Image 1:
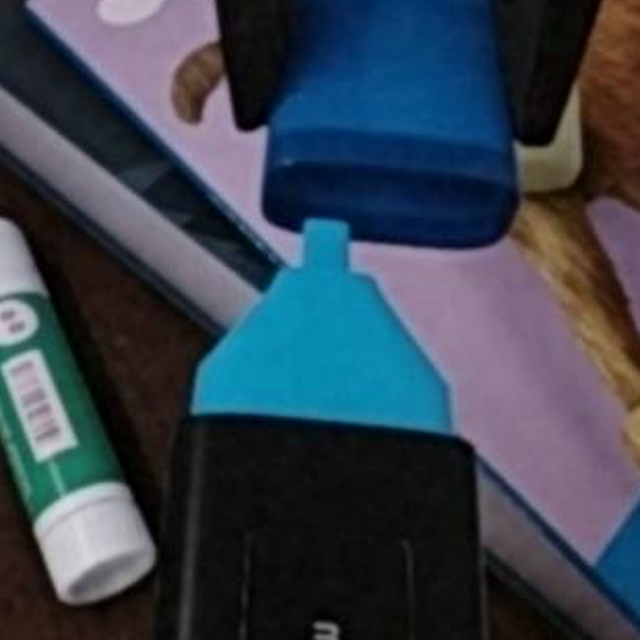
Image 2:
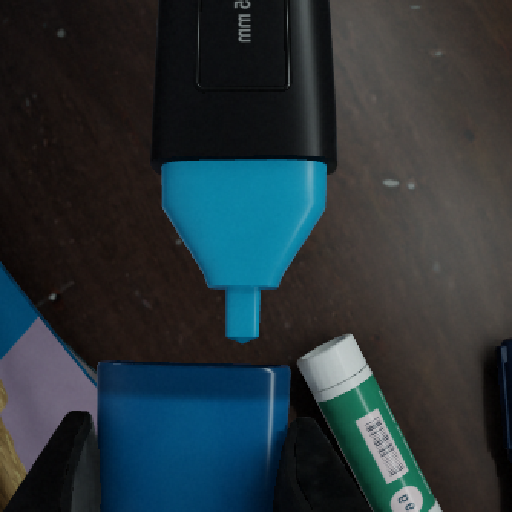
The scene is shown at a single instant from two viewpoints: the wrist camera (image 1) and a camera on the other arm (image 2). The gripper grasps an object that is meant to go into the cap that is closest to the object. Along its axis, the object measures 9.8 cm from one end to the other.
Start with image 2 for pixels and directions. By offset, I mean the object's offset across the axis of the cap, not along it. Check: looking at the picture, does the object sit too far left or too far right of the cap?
Too far right
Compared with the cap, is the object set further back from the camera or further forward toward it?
Further forward
